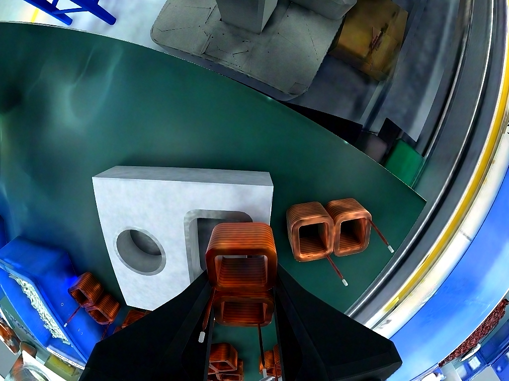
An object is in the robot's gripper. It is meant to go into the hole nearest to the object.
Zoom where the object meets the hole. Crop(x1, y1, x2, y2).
crop(120, 130, 370, 380)
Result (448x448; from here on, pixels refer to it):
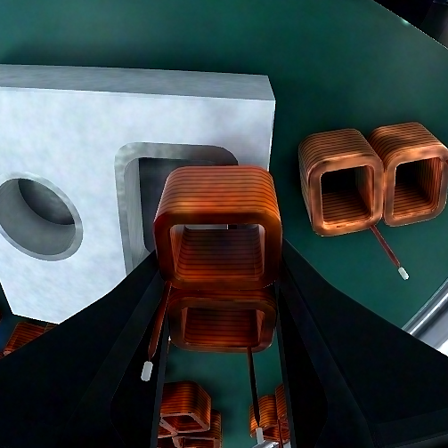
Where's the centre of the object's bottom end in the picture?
(222, 242)
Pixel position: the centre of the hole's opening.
(177, 235)
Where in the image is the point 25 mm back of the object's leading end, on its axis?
(220, 302)
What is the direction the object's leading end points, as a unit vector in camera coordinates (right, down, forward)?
[-0.02, -0.33, 0.94]
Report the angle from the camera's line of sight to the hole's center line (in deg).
39
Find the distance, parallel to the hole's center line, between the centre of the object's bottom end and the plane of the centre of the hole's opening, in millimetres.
5.6 mm
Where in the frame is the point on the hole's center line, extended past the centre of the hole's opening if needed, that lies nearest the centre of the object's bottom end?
(175, 246)
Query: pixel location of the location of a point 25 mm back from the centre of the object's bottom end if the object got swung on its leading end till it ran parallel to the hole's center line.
(220, 302)
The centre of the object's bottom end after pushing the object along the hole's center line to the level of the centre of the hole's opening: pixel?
(222, 231)
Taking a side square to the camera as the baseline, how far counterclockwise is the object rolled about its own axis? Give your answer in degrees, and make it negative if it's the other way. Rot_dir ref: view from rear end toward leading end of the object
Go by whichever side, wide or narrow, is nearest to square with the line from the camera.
+3
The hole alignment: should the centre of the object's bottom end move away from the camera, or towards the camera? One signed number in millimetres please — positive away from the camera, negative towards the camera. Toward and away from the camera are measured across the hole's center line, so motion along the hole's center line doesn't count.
+4.0
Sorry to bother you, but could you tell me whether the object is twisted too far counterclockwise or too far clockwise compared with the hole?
Counterclockwise
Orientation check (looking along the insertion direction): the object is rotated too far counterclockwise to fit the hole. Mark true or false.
True
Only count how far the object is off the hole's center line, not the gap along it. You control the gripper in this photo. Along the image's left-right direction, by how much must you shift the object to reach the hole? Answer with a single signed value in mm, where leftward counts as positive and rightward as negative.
+13.9 mm
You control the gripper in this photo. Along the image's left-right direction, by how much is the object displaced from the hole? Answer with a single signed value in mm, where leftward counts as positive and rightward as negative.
-13.9 mm
